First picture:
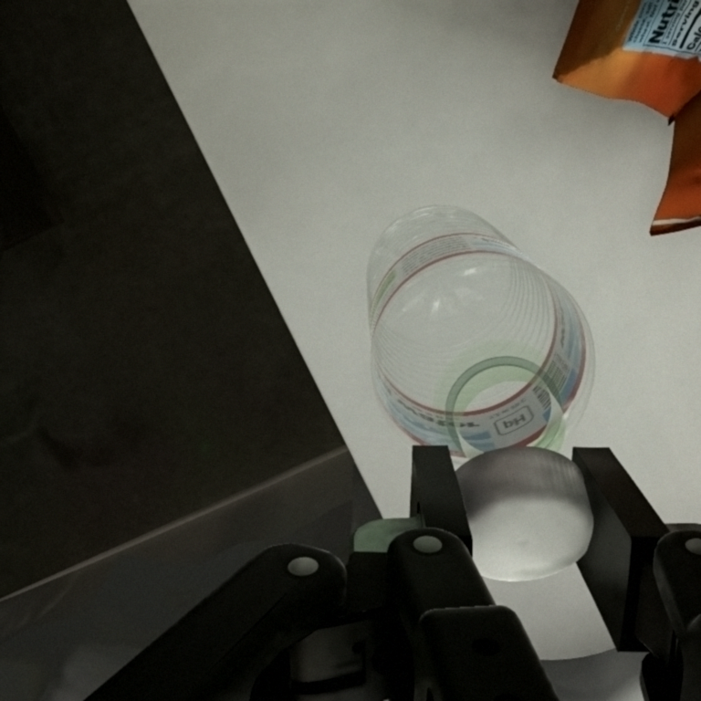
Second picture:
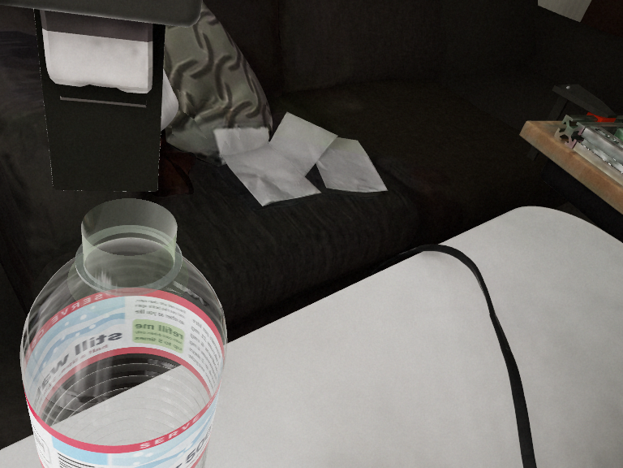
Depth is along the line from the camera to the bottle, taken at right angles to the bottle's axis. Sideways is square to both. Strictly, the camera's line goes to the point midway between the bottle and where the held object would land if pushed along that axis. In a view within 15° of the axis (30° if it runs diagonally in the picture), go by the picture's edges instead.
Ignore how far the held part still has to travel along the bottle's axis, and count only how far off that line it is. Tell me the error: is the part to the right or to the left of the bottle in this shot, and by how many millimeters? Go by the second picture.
To the left, 1.5 millimeters
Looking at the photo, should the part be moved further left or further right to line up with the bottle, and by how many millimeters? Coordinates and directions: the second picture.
Further right, 1.5 mm
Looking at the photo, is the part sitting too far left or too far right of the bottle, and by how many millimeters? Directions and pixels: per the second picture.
Too far left, 1.5 mm
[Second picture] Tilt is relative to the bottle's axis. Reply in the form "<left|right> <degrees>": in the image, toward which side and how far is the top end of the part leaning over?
left 24
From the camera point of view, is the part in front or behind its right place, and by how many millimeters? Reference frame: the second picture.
Behind, 4.5 mm
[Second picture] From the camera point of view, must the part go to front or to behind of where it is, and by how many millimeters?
To front, 4.5 mm
